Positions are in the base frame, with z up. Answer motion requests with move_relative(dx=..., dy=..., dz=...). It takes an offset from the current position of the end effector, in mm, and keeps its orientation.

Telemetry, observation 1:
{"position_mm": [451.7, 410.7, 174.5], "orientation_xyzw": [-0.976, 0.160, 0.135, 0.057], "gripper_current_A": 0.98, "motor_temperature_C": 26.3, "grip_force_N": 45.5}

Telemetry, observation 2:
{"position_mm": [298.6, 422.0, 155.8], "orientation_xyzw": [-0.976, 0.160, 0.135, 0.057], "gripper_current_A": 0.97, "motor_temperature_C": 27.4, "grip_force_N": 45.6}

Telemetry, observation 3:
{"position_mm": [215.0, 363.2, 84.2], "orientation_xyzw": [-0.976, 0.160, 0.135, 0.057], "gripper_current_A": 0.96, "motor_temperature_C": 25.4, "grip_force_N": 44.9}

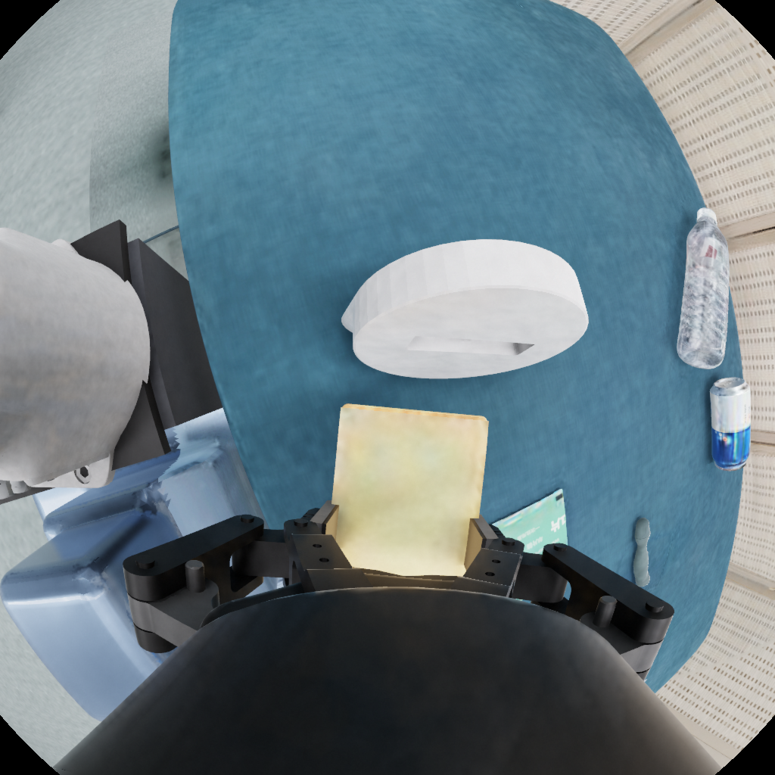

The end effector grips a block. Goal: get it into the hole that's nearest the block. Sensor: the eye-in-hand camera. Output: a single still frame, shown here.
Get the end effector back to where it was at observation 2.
move_relative(dx=83.6, dy=58.8, dz=71.6)
